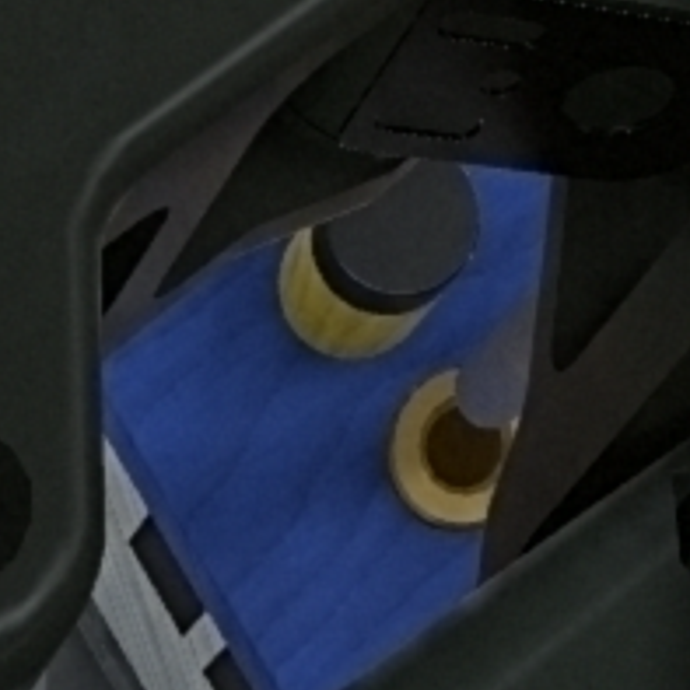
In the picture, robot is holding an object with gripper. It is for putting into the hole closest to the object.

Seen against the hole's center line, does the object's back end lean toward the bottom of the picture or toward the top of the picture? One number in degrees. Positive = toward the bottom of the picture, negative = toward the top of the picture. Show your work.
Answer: Leading end at (484, 395)
10 mm back along its center line: (518, 360)
If it were straight, that would be at (512, 367)
The difference has a component of 7.6 px toward the top of the picture
At about 10.04 px/mm, that's 7.6 / 10.04 = 0.8 mm
Its back end leans asin(0.8 / 10) = 5° that way, so its leading end points toward the bottom of the picture
Answer: -5

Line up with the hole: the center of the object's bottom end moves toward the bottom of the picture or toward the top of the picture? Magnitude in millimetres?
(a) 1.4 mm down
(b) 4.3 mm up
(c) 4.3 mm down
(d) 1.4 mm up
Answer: a

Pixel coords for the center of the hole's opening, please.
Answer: (466, 444)

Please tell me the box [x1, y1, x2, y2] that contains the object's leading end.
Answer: [450, 360, 517, 431]

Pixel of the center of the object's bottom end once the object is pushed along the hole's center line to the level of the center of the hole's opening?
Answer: (452, 428)
